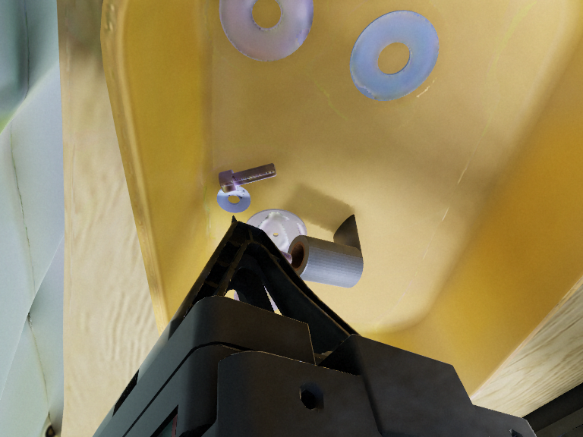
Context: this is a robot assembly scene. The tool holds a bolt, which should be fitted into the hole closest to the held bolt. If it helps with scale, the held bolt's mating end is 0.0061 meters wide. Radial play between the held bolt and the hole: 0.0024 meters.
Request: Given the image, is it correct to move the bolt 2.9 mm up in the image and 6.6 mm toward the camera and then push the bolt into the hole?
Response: No. That move goes the wrong way. Swing the bolt's back end 7 degrees down in the image, pivoting on its leading end. Shift the bolt 2.9 mm up in the image and 6.6 mm away from the camera. Then slide it straight in.
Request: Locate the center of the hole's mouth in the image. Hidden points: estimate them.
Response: (297, 256)
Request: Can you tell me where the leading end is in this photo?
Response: (288, 261)
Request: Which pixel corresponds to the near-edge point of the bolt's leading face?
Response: (292, 262)
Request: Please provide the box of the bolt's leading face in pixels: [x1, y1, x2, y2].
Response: [284, 254, 292, 268]
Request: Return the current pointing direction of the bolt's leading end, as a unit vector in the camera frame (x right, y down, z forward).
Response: [0.83, 0.34, 0.45]
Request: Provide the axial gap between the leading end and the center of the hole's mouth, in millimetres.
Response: 7.2 mm
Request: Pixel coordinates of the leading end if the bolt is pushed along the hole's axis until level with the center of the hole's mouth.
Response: (303, 264)
